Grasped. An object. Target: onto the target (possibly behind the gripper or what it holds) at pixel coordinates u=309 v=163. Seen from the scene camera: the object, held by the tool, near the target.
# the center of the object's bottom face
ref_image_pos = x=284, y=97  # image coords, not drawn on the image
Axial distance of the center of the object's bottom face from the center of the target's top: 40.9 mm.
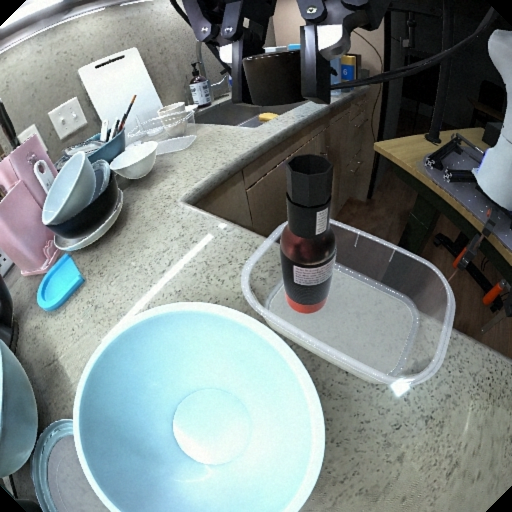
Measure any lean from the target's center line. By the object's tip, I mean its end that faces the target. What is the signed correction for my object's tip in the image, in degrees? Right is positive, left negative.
-5°
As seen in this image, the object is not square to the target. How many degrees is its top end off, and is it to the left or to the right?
5 degrees, to the left
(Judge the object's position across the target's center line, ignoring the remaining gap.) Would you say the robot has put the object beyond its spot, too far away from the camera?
Yes
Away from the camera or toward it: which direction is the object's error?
Away from the camera.
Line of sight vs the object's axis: 78 deg
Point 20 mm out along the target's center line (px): x=308, y=133
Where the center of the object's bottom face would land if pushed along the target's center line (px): x=289, y=162
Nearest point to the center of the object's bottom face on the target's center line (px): x=307, y=97
